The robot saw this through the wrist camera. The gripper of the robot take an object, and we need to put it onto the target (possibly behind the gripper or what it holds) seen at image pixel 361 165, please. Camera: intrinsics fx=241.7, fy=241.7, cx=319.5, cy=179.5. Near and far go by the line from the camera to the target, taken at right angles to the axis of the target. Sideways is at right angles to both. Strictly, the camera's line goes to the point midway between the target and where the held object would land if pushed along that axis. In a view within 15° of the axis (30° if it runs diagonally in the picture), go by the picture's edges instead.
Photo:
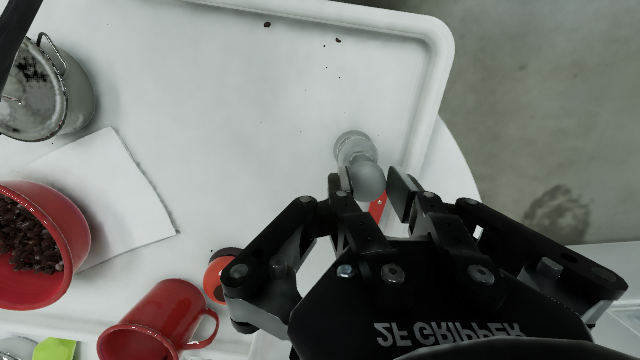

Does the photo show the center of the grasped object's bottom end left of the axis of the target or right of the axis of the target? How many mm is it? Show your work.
Leading end at [364, 180], target at [361, 165]
Gap along the axis ≈ 30.7 mm
Pushed straight on, it lands at [359, 169]
Its miss has a component of 3.1 px left
Scale that way ≈ 1.2 px/mm
Offset = 3.1 / 1.2 = 2.6 mm
Answer: 2.6 mm left

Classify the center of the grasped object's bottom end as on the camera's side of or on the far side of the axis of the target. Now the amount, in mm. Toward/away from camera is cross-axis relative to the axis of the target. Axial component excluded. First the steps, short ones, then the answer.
Leading end at [364, 180], target at [361, 165]
Gap along the axis ≈ 30.7 mm
Pushed straight on, it lands at [359, 169]
Its miss has a component of 2.7 px away from the camera
Scale that way ≈ 1.14 px/mm
Offset = 2.7 / 1.14 = 2.4 mm
Answer: 2.4 mm to the far side

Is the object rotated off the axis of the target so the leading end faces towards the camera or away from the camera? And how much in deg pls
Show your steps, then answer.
Leading end at [364, 180]
10 mm back along its center line: [367, 186]
If it were straight, that would be at [366, 185]
The difference has a component of 1.4 px away from the camera
At about 1.37 px/mm, that's 1.4 / 1.37 = 1.0 mm
Its tail end leans asin(1.0 / 10) = 6° that way, so its leading end points towards the camera
Answer: 6° towards
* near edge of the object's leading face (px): [356, 163]
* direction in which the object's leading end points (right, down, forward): [-0.02, -0.39, 0.92]
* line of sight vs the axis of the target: 16°
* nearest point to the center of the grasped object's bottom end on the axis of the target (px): [366, 176]
